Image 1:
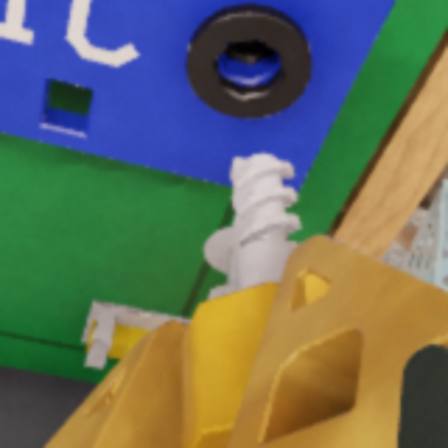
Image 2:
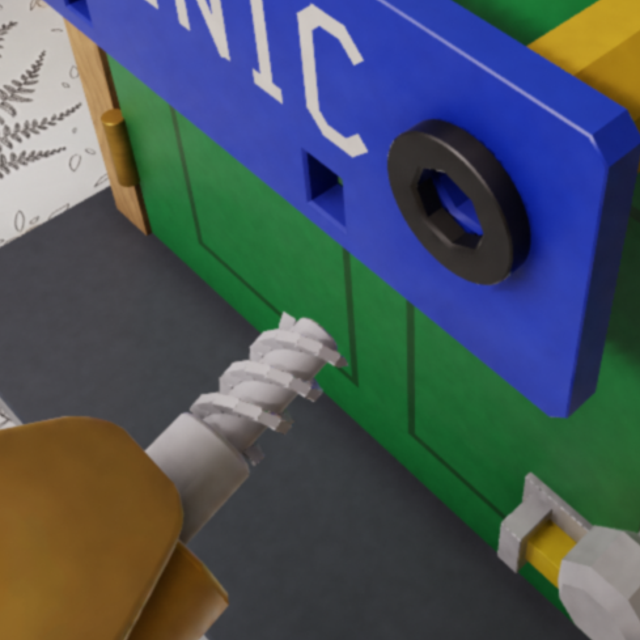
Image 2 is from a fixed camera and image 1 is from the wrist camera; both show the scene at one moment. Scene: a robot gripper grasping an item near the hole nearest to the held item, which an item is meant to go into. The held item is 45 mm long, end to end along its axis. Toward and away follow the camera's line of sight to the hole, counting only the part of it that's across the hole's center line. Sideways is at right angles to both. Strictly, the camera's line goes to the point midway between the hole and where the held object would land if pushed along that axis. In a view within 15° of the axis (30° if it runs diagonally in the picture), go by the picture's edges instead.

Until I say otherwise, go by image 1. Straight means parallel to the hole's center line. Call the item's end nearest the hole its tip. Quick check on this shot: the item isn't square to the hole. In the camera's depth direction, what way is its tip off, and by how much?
Toward the camera, 10°
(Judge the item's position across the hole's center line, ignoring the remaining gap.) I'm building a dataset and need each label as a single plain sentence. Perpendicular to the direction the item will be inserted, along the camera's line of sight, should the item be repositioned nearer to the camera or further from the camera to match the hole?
It should be repositioned nearer to the camera.
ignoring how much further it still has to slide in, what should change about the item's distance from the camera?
make it closer
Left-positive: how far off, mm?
-2 mm
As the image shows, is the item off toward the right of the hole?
Yes
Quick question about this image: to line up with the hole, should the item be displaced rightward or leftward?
It should be displaced leftward.
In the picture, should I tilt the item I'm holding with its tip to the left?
No
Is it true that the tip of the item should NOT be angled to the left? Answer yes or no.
yes
